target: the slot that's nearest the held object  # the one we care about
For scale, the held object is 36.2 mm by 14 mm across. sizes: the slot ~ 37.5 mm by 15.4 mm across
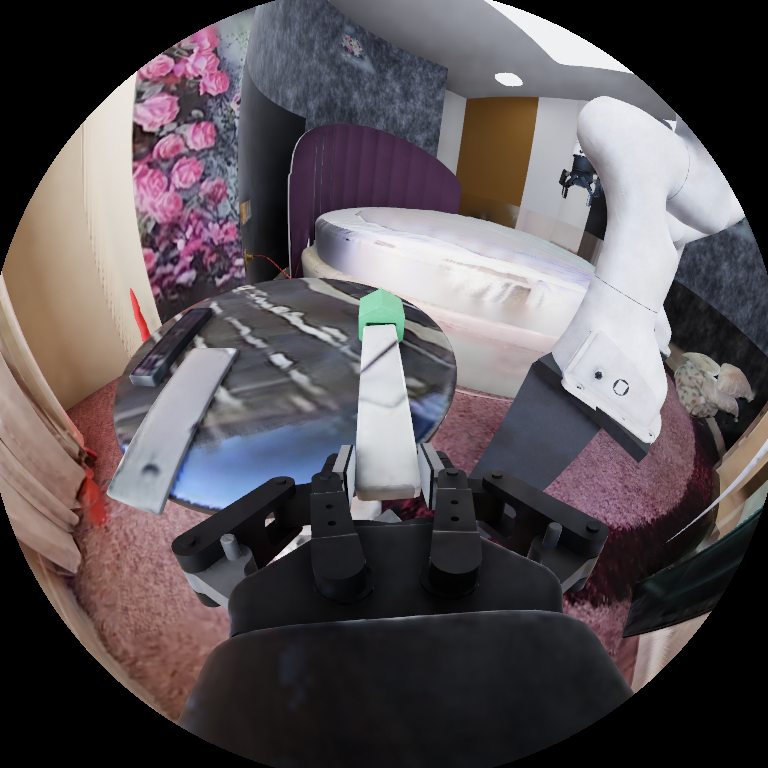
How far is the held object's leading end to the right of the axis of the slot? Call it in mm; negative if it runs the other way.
-2.4
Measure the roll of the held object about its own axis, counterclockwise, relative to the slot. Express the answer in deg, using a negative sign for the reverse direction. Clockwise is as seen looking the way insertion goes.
5.6
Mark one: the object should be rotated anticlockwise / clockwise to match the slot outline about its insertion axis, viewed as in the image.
clockwise
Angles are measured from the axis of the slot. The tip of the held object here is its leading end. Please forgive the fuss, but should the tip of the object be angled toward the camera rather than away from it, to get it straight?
Yes
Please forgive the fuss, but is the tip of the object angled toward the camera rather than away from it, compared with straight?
No
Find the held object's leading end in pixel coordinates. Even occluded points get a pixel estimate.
[379, 330]
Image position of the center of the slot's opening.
[381, 328]
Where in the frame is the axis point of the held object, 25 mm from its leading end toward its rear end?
[380, 339]
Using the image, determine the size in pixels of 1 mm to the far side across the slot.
0.7
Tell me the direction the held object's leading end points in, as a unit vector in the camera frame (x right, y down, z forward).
[-0.04, -0.58, 0.82]
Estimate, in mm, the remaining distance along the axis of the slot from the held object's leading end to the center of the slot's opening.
3.6 mm
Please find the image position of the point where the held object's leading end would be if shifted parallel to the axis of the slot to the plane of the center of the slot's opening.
[379, 328]
